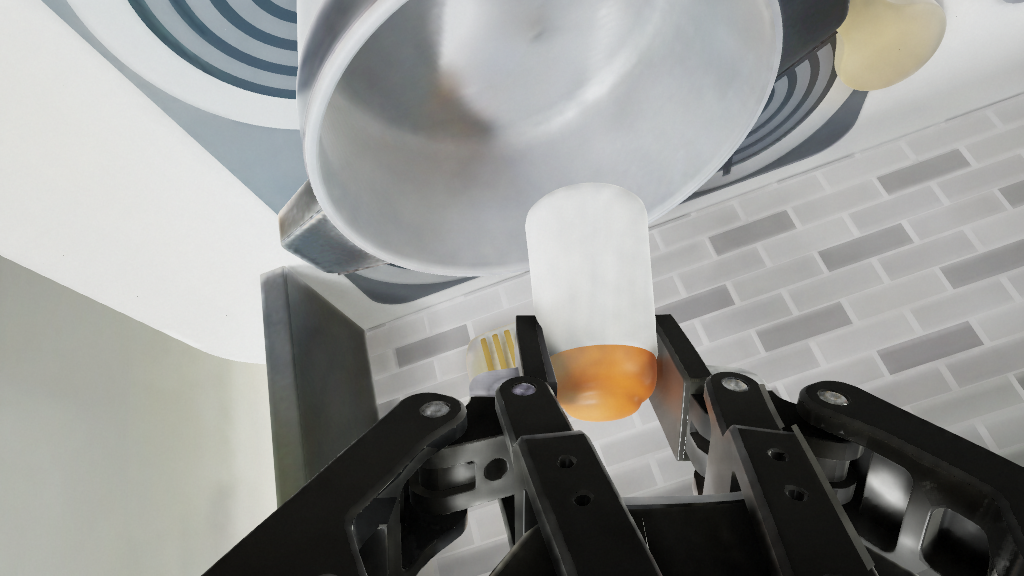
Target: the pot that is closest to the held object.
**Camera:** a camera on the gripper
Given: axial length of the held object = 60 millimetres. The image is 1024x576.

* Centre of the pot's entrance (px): (552, 150)
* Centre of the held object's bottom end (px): (584, 213)
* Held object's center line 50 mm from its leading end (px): (599, 378)
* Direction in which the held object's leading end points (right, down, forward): [-0.03, -0.90, 0.44]
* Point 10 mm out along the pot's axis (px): (563, 179)
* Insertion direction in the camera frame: [-0.26, -0.85, 0.46]
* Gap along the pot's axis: 7.6 mm
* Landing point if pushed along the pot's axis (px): (576, 192)
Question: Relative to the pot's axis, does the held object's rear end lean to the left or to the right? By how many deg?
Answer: Left, 14 degrees
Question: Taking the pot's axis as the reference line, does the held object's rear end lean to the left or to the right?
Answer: Left
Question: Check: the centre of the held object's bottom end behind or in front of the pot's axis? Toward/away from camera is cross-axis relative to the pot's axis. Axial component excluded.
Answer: Behind
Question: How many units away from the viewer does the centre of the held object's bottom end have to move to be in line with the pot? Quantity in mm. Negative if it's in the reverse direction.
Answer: -22.9
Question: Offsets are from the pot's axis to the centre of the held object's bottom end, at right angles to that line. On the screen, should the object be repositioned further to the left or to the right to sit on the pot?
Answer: It should be repositioned further to the left.
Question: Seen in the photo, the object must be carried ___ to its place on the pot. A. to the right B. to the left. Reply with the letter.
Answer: B
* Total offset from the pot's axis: 23.0 mm
